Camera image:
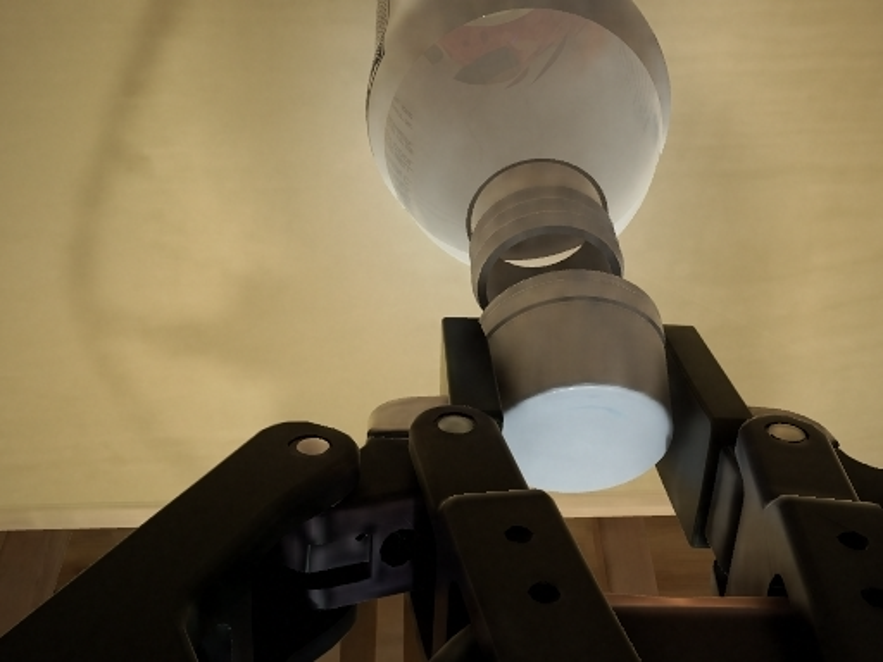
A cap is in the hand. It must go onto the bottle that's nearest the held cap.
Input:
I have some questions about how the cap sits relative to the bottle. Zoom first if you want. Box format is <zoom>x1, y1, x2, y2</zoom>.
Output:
<zoom>360, 150, 690, 480</zoom>
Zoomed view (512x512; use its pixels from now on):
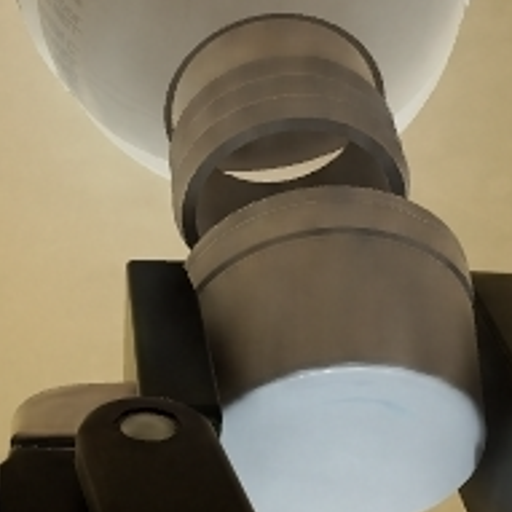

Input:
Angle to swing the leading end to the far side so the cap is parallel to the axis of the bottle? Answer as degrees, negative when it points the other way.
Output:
7

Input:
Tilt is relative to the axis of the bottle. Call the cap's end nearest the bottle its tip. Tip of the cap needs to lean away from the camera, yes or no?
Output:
Yes

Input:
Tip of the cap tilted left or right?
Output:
Right

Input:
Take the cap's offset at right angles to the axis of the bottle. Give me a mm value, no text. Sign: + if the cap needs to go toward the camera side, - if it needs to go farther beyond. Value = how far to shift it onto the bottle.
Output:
8.9

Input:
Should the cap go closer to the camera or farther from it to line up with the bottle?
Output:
Closer

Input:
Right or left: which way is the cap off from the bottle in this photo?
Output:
It's off to the right.

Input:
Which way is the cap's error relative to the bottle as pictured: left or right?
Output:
Right
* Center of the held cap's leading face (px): [321, 290]
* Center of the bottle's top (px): [293, 212]
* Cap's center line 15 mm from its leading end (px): [334, 393]
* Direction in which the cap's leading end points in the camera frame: [-0.01, -0.73, 0.68]
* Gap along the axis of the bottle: 3.5 mm
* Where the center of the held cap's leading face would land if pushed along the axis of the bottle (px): [317, 270]
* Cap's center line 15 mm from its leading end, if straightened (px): [338, 380]
